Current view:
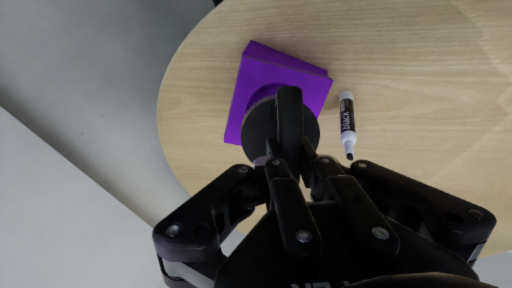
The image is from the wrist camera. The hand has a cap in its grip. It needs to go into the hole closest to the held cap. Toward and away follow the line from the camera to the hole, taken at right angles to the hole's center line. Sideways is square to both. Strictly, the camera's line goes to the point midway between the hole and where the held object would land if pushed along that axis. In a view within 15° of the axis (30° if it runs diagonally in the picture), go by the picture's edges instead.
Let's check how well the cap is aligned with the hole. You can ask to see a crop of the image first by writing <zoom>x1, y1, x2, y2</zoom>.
<zoom>150, 0, 360, 210</zoom>
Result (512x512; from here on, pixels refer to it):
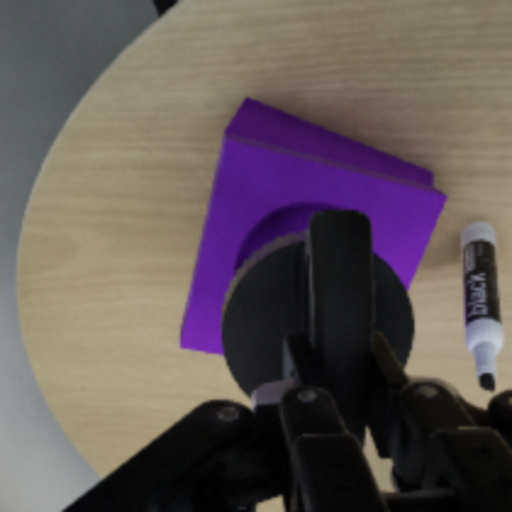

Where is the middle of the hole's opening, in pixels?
(304, 271)

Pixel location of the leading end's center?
(310, 319)

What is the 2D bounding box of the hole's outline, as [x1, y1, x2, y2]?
[234, 201, 373, 333]

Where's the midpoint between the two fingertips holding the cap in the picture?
(331, 360)

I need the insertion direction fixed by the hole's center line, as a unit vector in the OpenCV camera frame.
[-0.11, -0.50, 0.86]

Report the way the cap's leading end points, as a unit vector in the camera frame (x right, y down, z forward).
[-0.05, -0.33, 0.94]

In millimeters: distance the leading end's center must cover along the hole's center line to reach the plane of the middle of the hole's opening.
Unclear from this far: roughly 48 to 78 mm. A closer look would help.

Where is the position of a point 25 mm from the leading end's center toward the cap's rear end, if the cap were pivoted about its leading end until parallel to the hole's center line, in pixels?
(324, 352)

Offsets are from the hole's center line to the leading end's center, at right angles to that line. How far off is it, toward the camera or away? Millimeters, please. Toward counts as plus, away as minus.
+14.5 mm

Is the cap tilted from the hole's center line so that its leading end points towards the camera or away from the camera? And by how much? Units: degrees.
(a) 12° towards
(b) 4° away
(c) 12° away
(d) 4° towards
c

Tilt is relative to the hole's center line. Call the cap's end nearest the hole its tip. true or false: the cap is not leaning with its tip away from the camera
false
